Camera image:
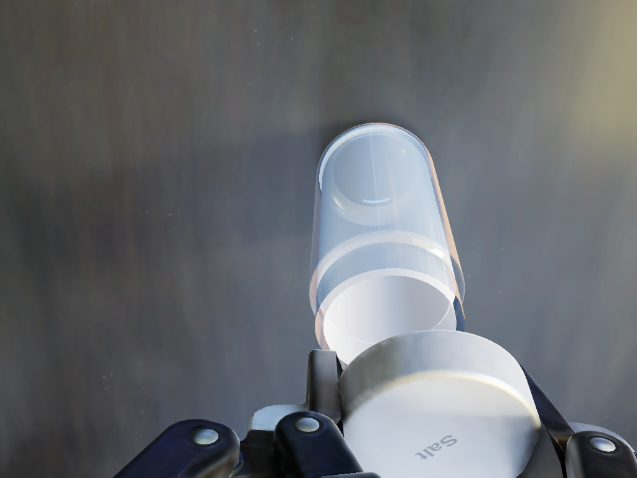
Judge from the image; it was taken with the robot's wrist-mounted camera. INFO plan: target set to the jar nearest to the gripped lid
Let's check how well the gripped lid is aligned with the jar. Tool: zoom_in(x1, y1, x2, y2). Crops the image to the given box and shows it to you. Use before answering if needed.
zoom_in(240, 128, 590, 478)
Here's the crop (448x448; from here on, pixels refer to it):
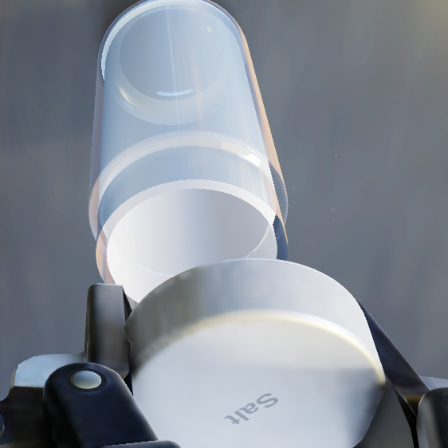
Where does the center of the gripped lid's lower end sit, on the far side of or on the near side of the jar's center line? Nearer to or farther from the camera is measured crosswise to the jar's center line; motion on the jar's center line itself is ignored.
far side
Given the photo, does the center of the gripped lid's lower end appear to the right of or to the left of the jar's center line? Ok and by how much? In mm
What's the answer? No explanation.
right, 7 mm
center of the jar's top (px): (187, 220)
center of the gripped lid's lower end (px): (242, 347)
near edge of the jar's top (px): (176, 140)
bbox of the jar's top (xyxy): [91, 139, 285, 290]
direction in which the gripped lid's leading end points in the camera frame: [0.02, -0.57, 0.82]
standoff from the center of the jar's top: 35 mm
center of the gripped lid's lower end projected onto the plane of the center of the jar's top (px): (223, 222)
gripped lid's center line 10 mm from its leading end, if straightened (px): (249, 392)
